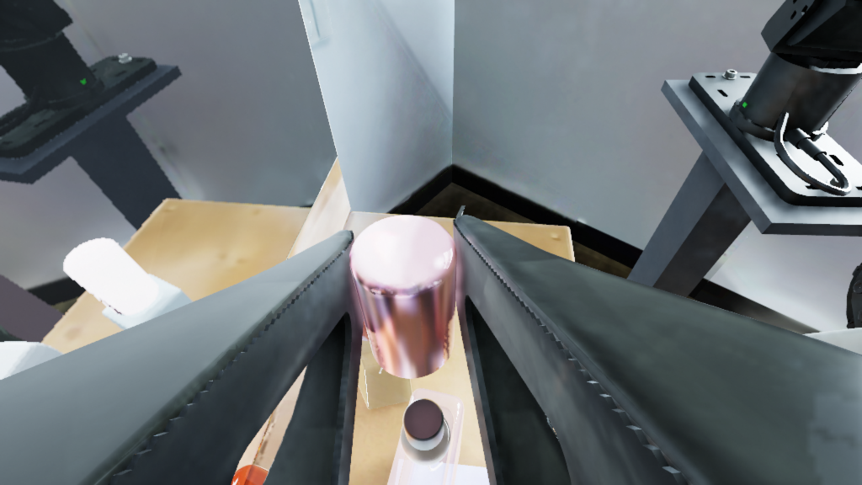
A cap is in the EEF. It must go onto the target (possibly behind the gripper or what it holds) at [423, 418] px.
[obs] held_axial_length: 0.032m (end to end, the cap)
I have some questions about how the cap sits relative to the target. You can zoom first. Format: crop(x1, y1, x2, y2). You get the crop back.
crop(260, 185, 560, 485)
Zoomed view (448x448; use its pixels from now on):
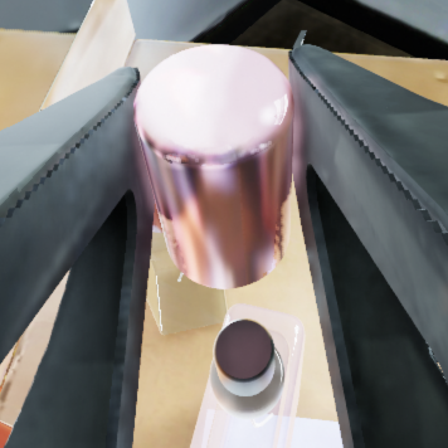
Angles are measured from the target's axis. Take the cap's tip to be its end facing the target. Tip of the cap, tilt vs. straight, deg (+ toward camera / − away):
3.5°
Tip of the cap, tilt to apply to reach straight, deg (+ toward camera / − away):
-3.5°
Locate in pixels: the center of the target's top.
[243, 348]
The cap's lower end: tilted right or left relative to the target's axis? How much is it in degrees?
Left, 0.5 deg
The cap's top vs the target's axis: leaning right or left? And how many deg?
Right, 0.5 deg
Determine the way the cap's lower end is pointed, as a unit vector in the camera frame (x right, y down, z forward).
[0.03, 0.71, 0.70]
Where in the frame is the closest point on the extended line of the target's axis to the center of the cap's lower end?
[234, 276]
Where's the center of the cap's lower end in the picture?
[228, 231]
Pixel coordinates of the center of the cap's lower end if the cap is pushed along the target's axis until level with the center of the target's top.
[238, 309]
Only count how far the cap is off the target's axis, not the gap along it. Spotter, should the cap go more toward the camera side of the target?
Yes
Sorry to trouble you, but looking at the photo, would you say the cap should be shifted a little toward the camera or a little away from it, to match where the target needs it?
toward
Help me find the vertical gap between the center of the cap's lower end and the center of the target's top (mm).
32.0 mm
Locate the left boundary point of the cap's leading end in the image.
[166, 240]
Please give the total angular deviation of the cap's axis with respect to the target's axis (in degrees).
3.5 deg
